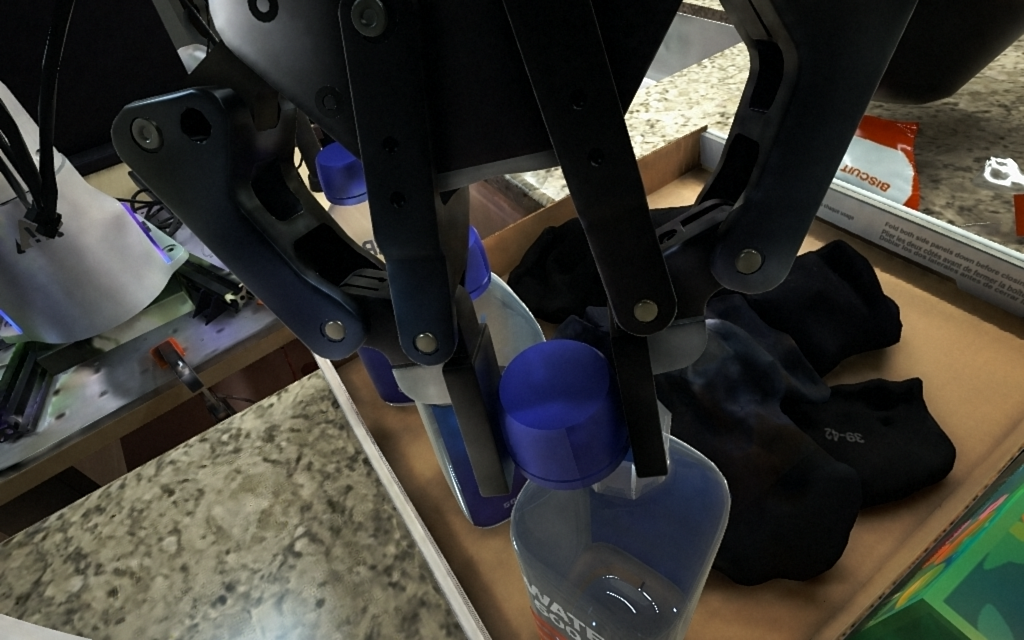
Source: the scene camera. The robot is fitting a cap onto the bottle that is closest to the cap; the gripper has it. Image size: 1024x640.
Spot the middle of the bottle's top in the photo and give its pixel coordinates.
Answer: (621, 422)
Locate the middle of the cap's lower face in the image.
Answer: (568, 433)
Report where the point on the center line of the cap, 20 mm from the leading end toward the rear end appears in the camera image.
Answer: (554, 385)
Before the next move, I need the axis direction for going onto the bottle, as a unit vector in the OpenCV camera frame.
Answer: [0.14, 0.69, 0.71]
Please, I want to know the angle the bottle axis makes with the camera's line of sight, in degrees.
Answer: 33°
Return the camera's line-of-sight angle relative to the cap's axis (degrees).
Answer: 33°
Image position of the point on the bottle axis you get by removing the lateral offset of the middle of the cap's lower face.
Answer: (621, 412)
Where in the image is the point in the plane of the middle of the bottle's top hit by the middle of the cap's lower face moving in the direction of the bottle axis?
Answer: (570, 442)
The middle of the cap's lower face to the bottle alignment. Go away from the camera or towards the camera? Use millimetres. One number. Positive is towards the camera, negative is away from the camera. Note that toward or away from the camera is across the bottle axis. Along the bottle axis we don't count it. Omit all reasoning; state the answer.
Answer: -5.5
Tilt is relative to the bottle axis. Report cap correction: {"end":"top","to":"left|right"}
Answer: {"end":"top","to":"right"}
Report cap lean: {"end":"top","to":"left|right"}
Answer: {"end":"top","to":"left"}
